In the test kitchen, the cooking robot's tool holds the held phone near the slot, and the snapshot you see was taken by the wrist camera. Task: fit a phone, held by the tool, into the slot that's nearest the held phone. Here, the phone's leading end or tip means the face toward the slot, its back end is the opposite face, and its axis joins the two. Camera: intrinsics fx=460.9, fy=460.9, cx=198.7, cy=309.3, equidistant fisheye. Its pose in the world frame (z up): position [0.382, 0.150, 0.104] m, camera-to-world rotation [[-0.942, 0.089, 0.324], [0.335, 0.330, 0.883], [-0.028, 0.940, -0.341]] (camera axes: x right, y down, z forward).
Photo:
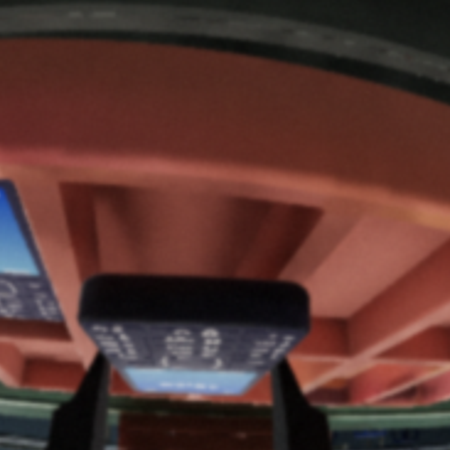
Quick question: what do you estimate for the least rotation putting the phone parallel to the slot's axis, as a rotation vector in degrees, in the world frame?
[2, -1, 0]

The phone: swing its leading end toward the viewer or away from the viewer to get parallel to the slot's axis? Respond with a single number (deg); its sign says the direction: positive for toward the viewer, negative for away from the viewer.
-3

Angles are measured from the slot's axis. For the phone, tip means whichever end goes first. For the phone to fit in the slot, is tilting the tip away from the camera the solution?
Yes

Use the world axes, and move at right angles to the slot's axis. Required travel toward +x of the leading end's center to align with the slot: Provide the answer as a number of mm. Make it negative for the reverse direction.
+7

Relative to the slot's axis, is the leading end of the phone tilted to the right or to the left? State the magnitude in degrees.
0 degrees

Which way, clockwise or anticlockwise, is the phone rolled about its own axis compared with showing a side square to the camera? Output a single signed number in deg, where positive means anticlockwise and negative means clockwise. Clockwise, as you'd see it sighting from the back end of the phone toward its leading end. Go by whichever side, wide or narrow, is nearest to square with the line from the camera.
0

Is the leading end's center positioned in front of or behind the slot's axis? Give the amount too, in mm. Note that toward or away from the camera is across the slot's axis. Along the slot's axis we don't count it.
Hard to tell from this view: probably between 0 mm and 11 mm behind. I'd look again from closer, or from another side.

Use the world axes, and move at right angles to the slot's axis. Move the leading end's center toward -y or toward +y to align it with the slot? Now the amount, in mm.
-y, 5 mm

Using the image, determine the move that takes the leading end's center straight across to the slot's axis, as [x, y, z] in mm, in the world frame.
[6.9, -5.4, 0.0]

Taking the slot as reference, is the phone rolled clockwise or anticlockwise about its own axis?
anticlockwise

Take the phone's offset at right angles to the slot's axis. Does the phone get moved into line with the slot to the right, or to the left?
left
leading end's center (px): [191, 337]
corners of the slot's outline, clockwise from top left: [58, 181], [326, 208], [221, 351], [96, 342]
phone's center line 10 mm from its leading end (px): [190, 364]
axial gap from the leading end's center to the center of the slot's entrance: 14 mm
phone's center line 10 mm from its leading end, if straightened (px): [190, 364]
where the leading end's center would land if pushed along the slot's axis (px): [193, 302]
